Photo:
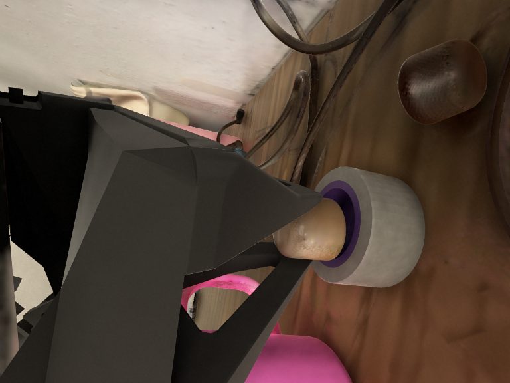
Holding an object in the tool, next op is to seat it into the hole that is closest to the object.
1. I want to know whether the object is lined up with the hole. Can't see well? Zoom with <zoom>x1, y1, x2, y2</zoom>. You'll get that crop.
<zoom>250, 170, 410, 330</zoom>
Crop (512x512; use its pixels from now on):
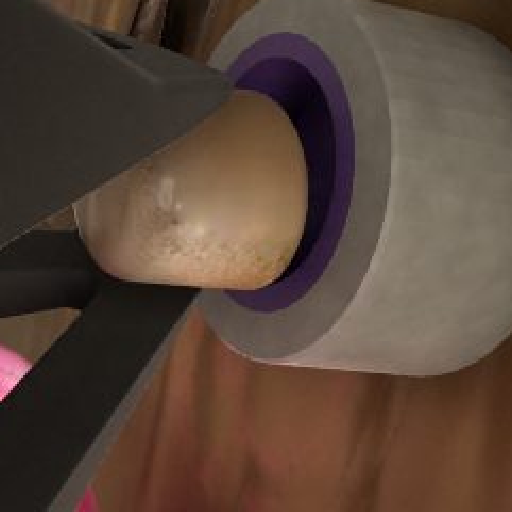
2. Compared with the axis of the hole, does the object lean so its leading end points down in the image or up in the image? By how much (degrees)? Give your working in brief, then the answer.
Leading end at (253, 188)
20 mm back along its center line: (118, 180)
If it were straight, that would be at (118, 168)
The difference has a component of 11.6 px down in the image
At about 7.86 px/mm, that's 11.6 / 7.86 = 1.5 mm
Its rear end leans asin(1.5 / 20) = 4° that way, so its leading end points up in the image
Answer: Up, 4°
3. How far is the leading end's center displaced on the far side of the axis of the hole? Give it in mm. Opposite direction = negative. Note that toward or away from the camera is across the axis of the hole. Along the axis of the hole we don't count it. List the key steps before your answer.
Leading end at (253, 188), hole at (262, 168)
Gap along the axis ≈ 2.4 mm
Pushed straight in, it lands at (268, 191)
Its miss has a component of 9.0 px toward the camera
Scale that way ≈ 4.17 px/mm
Offset = 9.0 / 4.17 = 2.2 mm
Answer: -2.2
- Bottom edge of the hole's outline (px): (248, 284)
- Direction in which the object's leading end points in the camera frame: [0.95, 0.10, 0.30]
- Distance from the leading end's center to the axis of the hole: 3.6 mm
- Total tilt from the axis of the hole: 4°
